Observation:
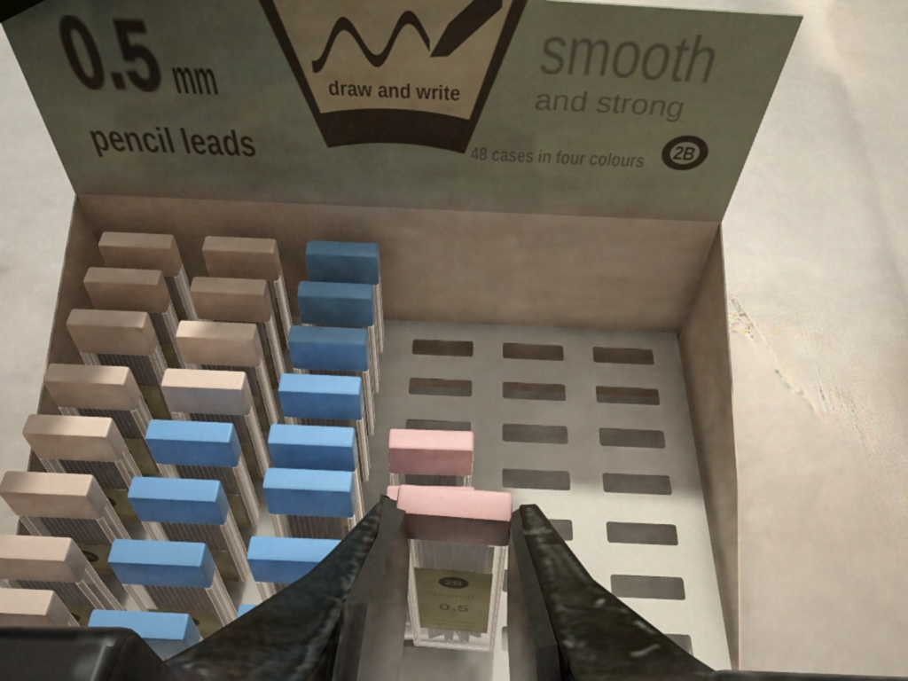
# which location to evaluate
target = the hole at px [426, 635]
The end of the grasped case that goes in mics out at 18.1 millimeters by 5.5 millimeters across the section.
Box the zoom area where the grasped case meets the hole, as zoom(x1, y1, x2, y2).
zoom(340, 430, 590, 680)
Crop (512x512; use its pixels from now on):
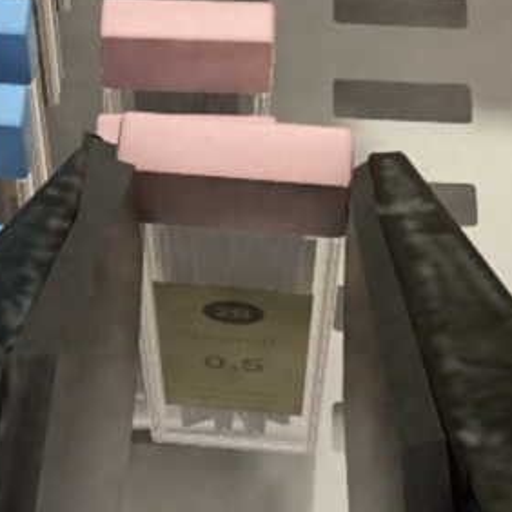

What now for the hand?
Tilt the grasped case's top 4° away from the camera, pivoting on its leading end. Roll it 3° counterclockwise, as seen from its top. Shift the grasped case 6.5 mm left and 1.6 mm away from the camera. Then push it straight in.

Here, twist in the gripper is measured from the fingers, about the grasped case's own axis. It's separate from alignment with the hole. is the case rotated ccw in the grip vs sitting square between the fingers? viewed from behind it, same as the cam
no

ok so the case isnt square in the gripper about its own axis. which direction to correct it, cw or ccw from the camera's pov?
ccw

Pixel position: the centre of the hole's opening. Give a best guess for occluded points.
(177, 419)

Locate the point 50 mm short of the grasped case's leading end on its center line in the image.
(235, 259)

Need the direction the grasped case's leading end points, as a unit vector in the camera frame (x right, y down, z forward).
[0.00, 0.57, 0.82]

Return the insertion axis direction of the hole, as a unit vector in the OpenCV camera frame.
[-0.03, 0.63, 0.78]

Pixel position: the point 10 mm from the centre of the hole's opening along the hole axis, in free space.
(177, 385)

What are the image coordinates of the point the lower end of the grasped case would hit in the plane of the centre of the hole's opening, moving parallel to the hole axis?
(234, 435)

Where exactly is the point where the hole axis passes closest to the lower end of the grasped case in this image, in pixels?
(177, 409)

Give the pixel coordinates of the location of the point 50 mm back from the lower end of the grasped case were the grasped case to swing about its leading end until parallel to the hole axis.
(250, 219)

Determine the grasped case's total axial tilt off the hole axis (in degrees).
5°
